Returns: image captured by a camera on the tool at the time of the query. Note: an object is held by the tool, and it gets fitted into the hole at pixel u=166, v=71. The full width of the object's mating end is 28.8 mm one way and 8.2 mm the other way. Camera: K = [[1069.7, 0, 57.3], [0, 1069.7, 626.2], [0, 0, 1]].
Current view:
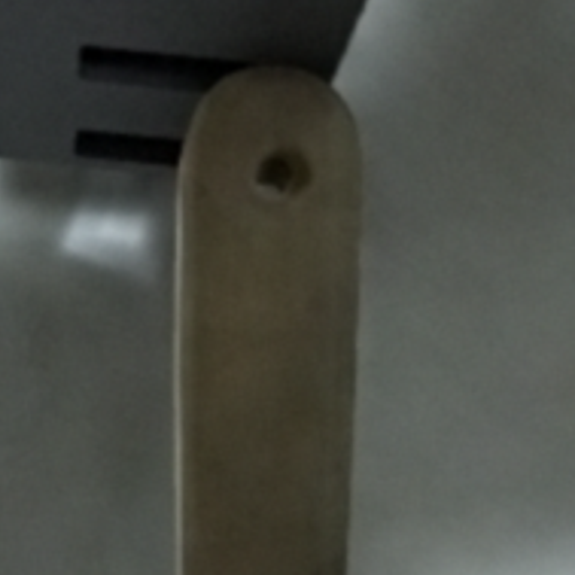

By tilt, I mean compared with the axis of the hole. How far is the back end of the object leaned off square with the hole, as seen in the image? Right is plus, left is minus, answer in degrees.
4°
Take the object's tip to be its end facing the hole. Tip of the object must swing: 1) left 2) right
2
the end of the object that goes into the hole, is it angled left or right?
left
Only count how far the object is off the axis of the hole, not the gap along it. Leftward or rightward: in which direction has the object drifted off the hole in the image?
Rightward
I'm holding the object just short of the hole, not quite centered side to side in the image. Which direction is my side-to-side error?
Rightward.
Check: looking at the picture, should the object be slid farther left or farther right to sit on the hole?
Farther left
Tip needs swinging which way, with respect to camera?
Away from the camera.
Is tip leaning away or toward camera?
toward
